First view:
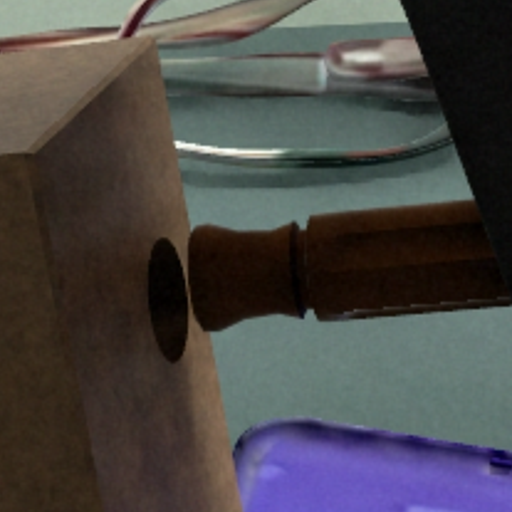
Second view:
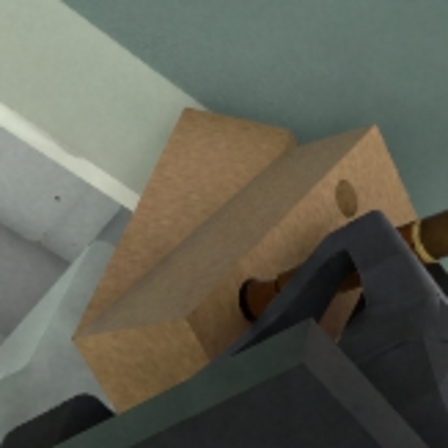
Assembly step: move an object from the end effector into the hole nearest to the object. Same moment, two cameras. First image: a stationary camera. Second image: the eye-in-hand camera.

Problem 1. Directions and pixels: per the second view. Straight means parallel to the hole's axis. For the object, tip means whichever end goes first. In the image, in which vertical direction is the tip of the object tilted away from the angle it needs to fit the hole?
Down
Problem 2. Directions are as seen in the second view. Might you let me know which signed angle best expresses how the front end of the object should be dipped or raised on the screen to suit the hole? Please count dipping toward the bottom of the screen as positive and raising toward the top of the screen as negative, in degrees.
-7.2°
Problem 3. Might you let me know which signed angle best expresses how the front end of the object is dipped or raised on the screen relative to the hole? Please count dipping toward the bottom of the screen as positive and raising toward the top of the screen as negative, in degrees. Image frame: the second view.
+7.2°
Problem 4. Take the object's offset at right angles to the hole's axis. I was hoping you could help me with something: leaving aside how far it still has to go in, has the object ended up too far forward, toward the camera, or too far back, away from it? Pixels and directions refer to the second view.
forward
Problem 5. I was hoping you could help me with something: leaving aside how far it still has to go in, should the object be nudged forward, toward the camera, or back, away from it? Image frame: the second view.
back
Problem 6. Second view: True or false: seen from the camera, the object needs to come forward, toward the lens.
False
